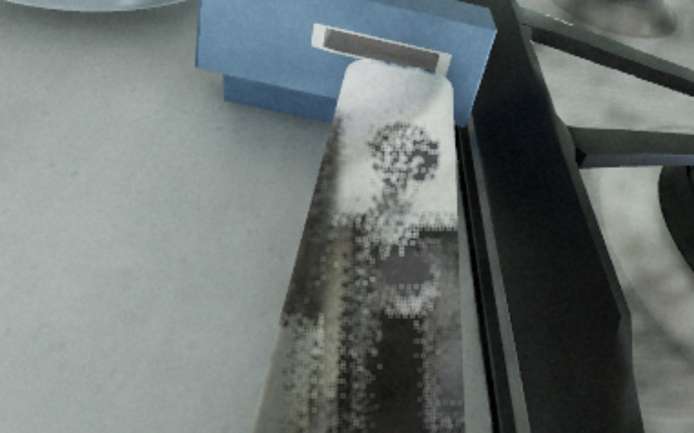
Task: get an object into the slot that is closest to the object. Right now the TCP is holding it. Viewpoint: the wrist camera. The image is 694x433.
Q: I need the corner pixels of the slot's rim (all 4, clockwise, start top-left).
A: [325, 27], [440, 54], [434, 73], [322, 48]
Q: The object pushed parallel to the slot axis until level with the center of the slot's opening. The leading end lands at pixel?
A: [402, 53]
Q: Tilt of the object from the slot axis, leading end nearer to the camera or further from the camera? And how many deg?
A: 15° nearer
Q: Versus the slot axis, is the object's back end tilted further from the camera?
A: yes
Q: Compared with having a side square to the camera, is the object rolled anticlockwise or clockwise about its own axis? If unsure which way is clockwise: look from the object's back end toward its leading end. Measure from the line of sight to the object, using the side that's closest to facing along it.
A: clockwise
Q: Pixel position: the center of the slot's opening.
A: [381, 51]
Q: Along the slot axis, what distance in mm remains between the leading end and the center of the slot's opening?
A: 9.6 mm
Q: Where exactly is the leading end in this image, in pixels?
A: [401, 66]
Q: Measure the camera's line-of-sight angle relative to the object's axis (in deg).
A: 38
